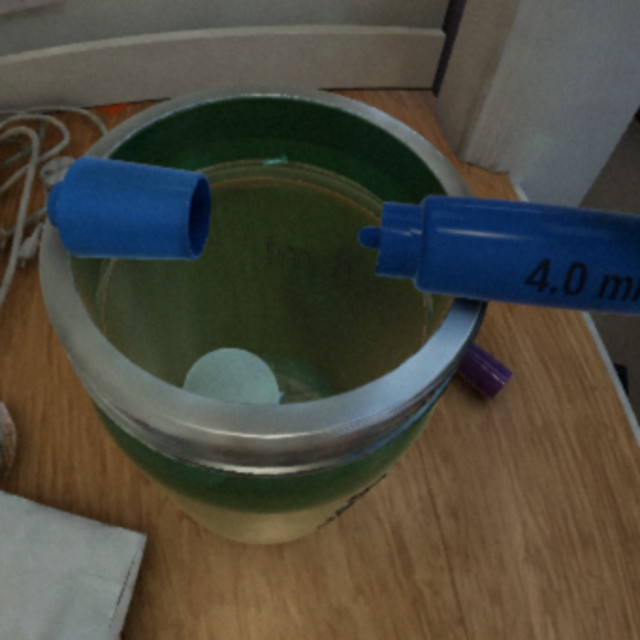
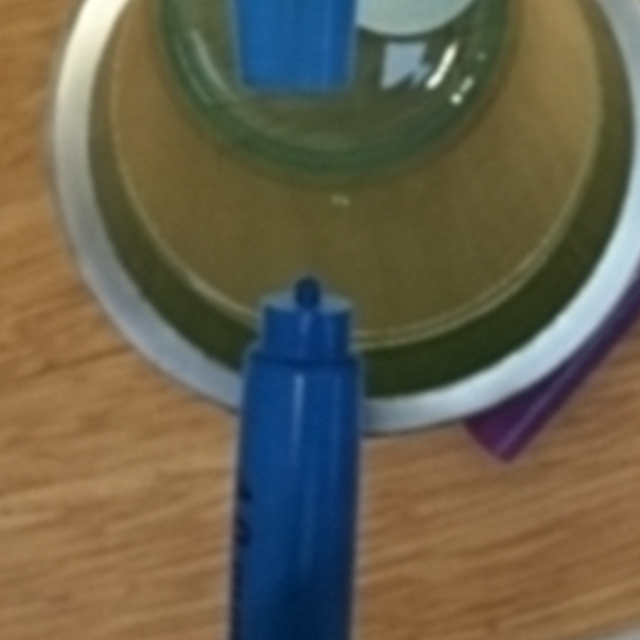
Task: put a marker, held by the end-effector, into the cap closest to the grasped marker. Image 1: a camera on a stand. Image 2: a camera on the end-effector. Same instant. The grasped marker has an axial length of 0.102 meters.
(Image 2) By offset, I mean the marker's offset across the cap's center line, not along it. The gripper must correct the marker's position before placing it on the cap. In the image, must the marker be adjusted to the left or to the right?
To the left
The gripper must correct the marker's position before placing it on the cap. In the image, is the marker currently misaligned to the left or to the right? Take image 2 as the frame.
To the right
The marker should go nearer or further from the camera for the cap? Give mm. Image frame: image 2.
Nearer, 3 mm.
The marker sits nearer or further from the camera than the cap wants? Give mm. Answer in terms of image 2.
Further, 3 mm.
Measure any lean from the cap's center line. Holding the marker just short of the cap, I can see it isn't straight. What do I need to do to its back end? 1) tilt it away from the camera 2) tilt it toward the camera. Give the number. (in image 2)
1
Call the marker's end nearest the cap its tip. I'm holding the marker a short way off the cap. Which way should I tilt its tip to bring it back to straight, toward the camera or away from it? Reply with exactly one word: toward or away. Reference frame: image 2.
toward
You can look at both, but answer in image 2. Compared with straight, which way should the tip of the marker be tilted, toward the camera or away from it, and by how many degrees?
Toward the camera, 3.9°
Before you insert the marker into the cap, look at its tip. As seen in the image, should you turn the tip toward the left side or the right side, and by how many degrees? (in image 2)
The left side, 3.5 degrees
